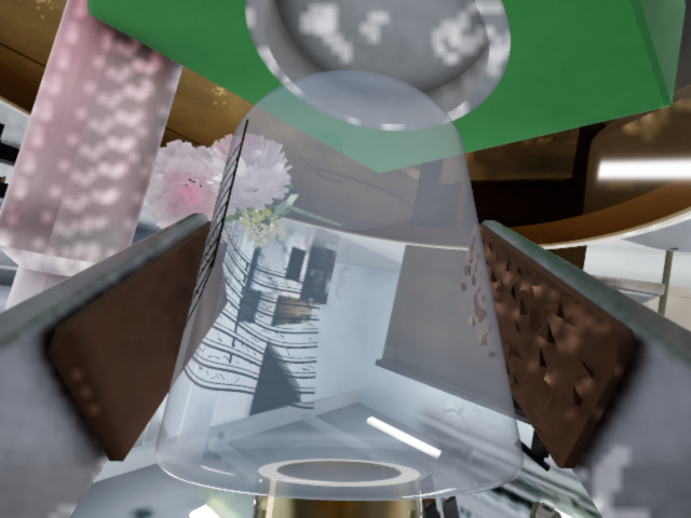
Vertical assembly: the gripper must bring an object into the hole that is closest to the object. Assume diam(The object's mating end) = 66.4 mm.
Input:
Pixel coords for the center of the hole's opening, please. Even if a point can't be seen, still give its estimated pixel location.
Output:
(371, 63)
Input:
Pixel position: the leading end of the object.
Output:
(347, 172)
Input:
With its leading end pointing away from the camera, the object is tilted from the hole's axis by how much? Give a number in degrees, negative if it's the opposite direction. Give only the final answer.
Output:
+22.0
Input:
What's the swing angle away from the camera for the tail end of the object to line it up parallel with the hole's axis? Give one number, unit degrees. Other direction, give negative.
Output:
+22.0
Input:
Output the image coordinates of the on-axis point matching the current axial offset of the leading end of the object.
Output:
(346, 171)
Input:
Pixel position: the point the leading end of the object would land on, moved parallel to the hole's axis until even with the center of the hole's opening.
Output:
(371, 65)
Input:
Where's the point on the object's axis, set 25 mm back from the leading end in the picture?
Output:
(345, 244)
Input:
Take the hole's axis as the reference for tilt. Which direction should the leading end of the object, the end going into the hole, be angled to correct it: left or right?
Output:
right
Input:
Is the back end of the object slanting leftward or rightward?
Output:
It slants rightward.
